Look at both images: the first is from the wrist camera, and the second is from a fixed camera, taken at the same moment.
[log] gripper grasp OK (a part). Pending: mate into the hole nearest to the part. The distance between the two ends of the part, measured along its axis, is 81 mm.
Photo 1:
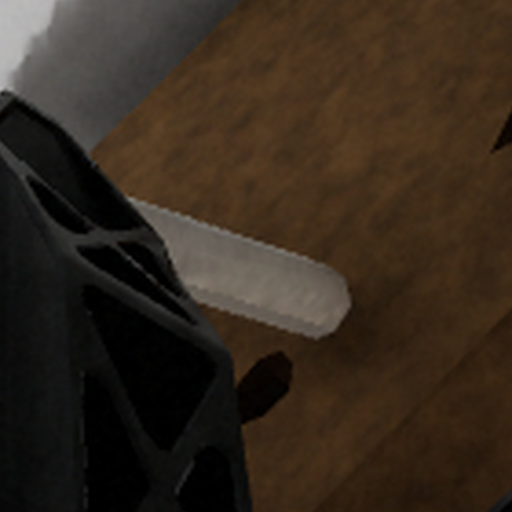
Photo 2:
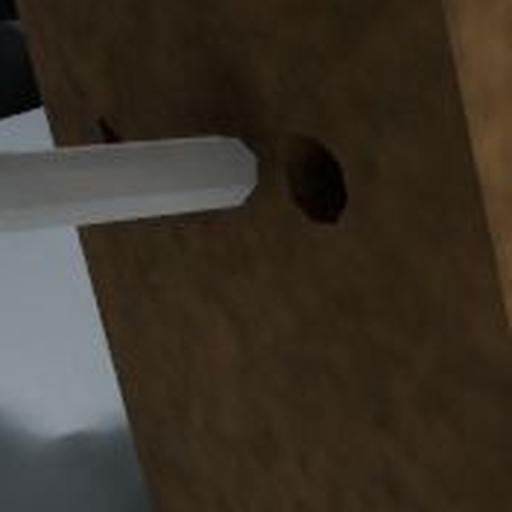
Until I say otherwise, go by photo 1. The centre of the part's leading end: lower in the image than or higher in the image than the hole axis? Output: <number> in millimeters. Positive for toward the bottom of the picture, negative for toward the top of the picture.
-10.2
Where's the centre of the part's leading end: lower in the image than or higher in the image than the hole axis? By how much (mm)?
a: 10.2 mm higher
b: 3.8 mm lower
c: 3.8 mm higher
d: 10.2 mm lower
a
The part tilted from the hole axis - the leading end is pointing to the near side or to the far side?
Far side
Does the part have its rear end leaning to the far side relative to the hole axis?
No
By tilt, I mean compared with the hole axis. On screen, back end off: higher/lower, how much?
Lower, 18°
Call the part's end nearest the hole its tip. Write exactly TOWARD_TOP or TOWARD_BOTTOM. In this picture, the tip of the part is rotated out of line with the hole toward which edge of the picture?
TOWARD_TOP
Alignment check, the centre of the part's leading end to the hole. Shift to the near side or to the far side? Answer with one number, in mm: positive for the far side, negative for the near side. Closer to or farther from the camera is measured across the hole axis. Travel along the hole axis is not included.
0.9
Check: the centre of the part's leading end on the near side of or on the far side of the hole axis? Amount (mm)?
Near side, 0.9 mm
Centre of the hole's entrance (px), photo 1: (261, 387)
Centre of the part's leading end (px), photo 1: (323, 302)
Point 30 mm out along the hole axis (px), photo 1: (60, 198)
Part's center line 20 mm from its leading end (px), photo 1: (181, 256)
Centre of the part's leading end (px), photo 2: (227, 172)
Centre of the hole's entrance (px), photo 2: (314, 180)
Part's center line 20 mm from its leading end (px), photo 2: (60, 185)
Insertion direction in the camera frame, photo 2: [0.80, -0.28, 0.53]
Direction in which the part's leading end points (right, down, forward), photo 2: [0.63, 0.04, 0.77]
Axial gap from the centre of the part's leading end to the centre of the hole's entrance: 1.9 mm
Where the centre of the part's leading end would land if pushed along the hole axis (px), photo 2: (244, 165)
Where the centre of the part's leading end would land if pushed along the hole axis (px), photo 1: (336, 314)
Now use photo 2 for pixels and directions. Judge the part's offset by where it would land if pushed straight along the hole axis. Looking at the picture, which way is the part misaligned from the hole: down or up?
Up
